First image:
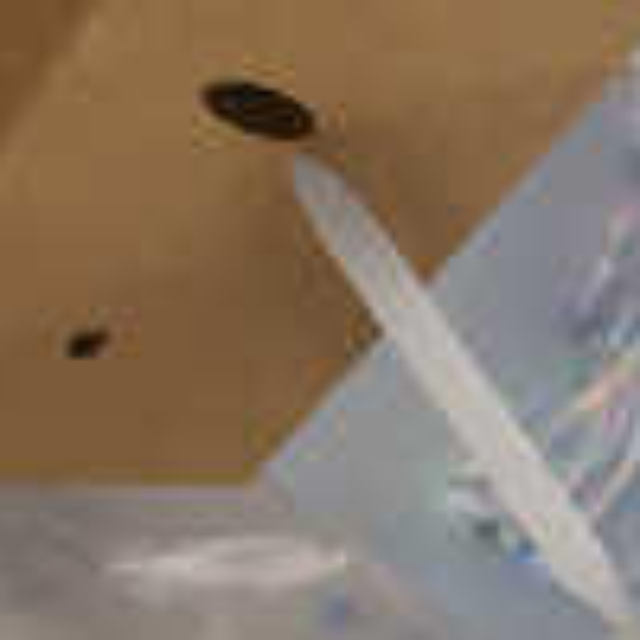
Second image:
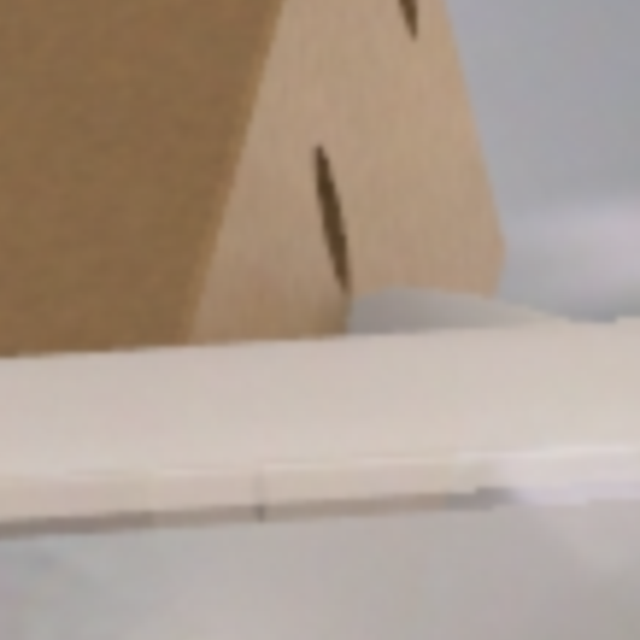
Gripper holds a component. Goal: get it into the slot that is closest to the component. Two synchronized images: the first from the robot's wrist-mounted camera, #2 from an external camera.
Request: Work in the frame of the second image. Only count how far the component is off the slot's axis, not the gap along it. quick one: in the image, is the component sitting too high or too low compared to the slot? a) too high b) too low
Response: b

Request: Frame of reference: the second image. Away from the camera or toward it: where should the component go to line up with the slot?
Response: Toward it

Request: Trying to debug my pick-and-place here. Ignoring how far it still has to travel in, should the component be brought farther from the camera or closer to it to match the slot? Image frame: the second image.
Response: Closer

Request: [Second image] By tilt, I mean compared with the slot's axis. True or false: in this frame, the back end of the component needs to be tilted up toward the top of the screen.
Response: True

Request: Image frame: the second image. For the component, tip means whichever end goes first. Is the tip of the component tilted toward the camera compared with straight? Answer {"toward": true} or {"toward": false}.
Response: {"toward": true}
